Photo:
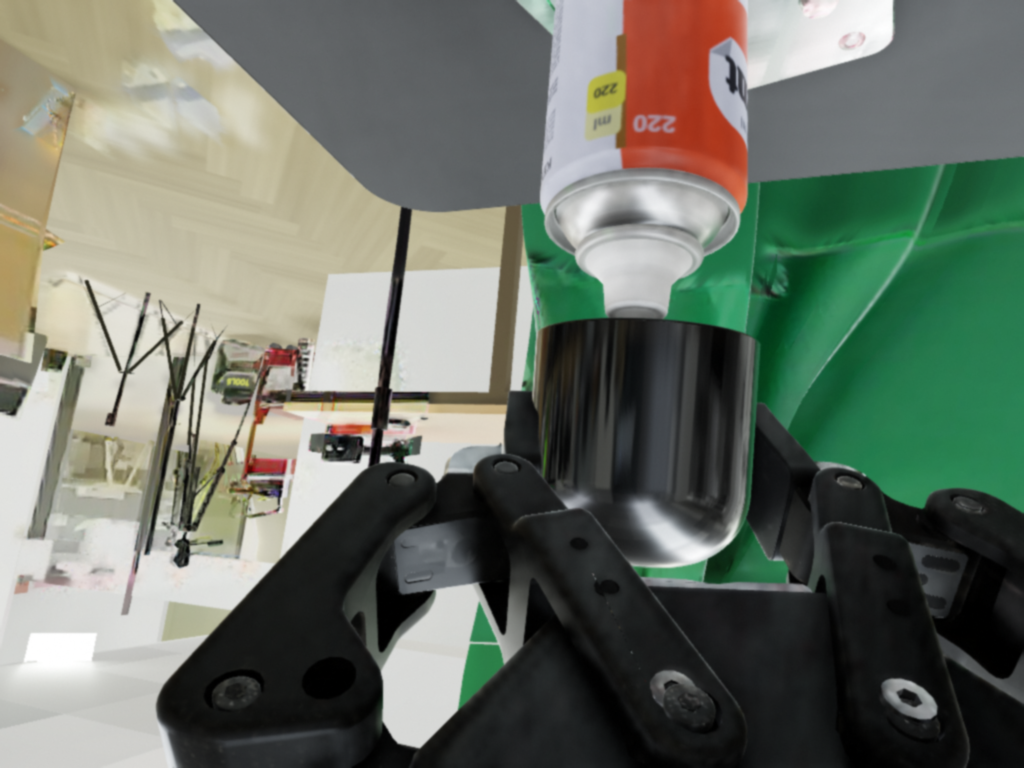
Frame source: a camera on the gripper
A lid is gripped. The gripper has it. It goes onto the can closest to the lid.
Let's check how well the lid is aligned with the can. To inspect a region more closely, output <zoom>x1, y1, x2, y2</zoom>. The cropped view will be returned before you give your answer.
<zoom>410, 200, 810, 600</zoom>
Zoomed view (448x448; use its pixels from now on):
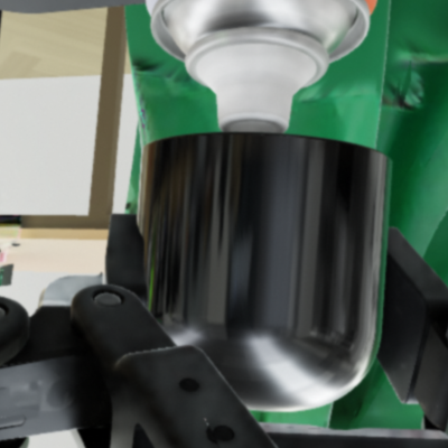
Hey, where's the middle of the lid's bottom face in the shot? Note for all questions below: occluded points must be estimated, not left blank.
(262, 159)
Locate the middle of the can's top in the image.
(252, 129)
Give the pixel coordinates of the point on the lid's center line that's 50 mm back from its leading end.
(247, 390)
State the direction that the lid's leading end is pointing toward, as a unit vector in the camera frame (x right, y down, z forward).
[0.09, -0.99, 0.11]
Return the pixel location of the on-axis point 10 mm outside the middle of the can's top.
(251, 172)
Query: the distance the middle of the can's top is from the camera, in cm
17.0 cm
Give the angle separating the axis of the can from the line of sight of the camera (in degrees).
70°
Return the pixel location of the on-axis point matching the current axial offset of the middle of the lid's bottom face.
(251, 161)
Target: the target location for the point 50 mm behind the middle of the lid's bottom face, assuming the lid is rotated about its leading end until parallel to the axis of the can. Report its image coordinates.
(254, 393)
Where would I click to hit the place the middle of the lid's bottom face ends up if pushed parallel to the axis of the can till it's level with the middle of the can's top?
(263, 126)
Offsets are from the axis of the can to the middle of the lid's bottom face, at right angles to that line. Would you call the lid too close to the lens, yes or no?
Yes
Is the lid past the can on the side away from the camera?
No
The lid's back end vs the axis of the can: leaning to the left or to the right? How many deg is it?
left, 1°
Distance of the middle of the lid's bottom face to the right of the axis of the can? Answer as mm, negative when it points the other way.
+2.4
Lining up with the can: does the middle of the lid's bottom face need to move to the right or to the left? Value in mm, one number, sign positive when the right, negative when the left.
-2.4
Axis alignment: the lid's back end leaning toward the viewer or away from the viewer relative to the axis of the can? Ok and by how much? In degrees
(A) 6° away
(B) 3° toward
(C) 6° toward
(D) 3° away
A
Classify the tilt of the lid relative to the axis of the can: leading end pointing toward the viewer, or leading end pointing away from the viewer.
toward
